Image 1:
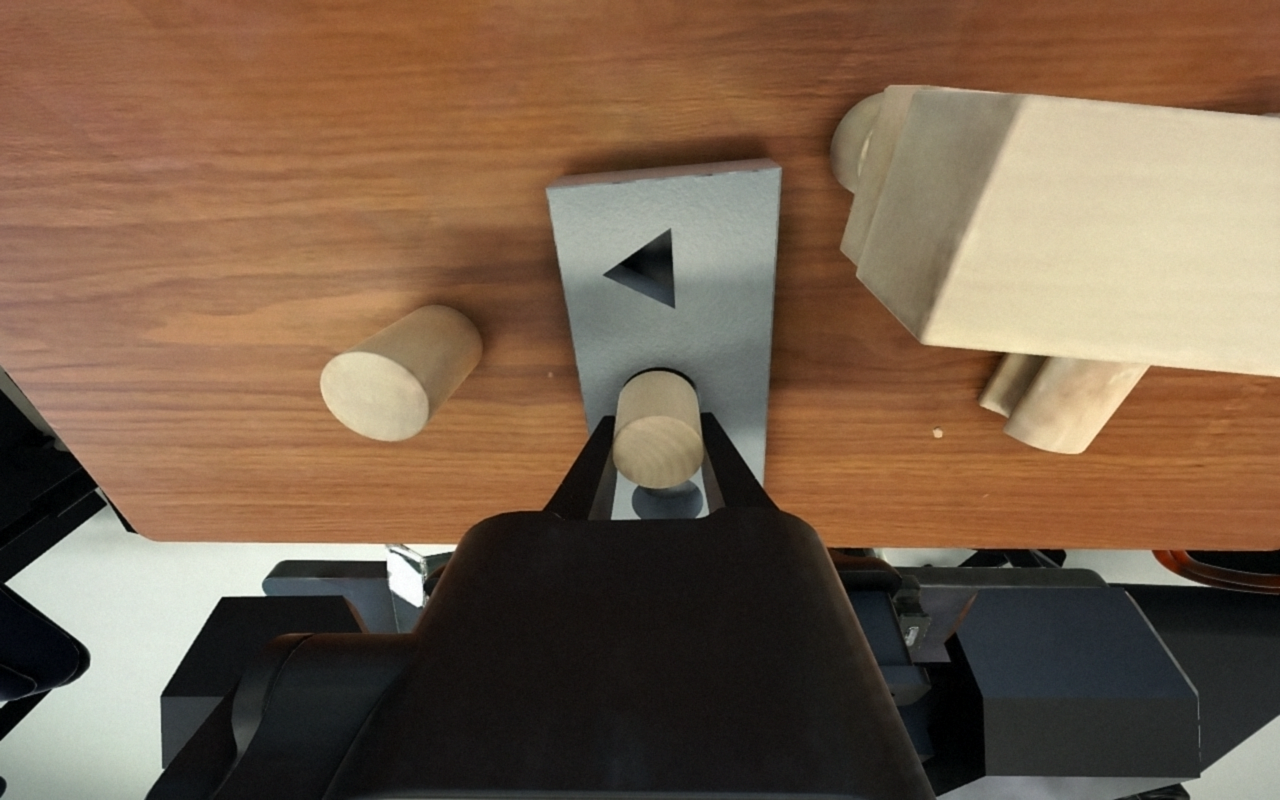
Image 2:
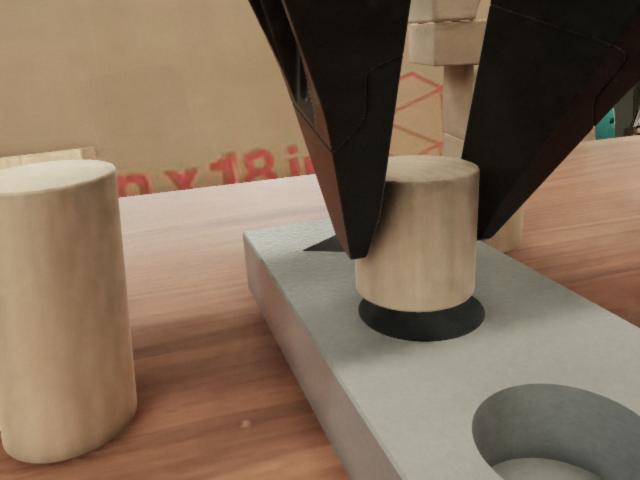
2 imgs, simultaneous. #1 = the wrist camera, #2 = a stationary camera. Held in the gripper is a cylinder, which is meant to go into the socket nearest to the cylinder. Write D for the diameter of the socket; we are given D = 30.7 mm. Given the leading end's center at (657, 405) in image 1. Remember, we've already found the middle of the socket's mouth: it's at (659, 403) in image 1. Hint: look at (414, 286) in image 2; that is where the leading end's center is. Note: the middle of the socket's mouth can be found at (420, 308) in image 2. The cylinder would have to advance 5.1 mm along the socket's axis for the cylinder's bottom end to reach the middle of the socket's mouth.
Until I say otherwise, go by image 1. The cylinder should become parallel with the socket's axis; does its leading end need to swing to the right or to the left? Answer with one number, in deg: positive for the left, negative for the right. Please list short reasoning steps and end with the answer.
Leading end at (657, 405)
20 mm back along its center line: (658, 437)
If it were straight, that would be at (657, 438)
The difference has a component of 0.8 px to the right
At about 3.04 px/mm, that's 0.8 / 3.04 = 0.3 mm
Its back end leans asin(0.3 / 20) = 1° that way, so its leading end points to the left
=> -1
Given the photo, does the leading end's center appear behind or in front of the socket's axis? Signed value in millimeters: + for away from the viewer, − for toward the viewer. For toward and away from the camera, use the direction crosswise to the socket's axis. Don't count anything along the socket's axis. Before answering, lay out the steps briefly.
Image 1: leading end at (657, 405), socket at (659, 403)
Image 2: leading end at (414, 286), socket at (420, 308)
Let g be the gap along the axis, d the offset away from image 1's camera, and s the offset to the right in image 1
s ≈ -0.6 mm
In image 1 it looks 0.7 mm out along the axis: 0.54 g + 0.84 d = 0.7
In image 2 it looks 5.5 mm out along the axis: 0.88 g - 0.43 d + 0.19 s = 5.5
Solving: g = 5.2 mm, d = -2.5 mm
=> -2.5
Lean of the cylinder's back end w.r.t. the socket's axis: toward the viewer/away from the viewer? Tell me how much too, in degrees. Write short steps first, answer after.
Leading end at (657, 405)
20 mm back along its center line: (658, 437)
If it were straight, that would be at (657, 438)
The difference has a component of 0.6 px toward the viewer
At about 2.44 px/mm, that's 0.6 / 2.44 = 0.2 mm
Its back end leans asin(0.2 / 20) = 1° that way, so its leading end points away from the viewer
=> 1 degree toward
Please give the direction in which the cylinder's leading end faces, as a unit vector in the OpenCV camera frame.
[0.03, -0.53, 0.85]
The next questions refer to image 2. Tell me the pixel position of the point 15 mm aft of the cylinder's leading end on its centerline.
(415, 228)
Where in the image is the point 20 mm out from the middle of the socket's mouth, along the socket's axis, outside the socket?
(421, 232)
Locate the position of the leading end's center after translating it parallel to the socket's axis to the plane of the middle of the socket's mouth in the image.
(413, 304)
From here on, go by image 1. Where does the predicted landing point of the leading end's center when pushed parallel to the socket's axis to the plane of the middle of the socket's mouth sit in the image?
(658, 397)
